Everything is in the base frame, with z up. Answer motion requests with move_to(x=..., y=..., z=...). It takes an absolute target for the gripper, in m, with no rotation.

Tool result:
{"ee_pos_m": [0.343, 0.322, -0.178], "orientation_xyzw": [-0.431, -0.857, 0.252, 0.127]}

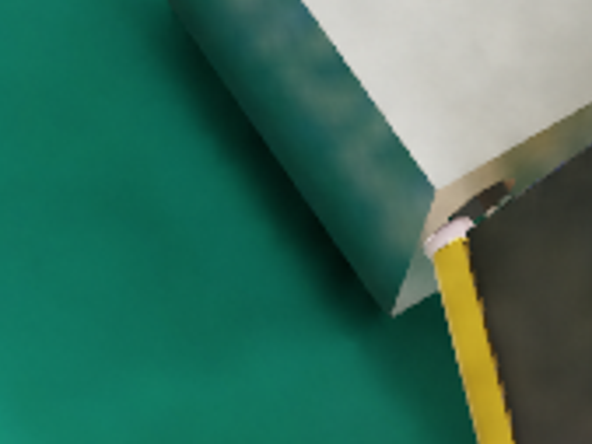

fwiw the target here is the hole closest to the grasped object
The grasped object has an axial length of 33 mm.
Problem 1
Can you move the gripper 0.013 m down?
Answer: move_to(x=0.343, y=0.322, z=-0.191)
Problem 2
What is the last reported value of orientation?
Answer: [-0.431, -0.857, 0.252, 0.127]
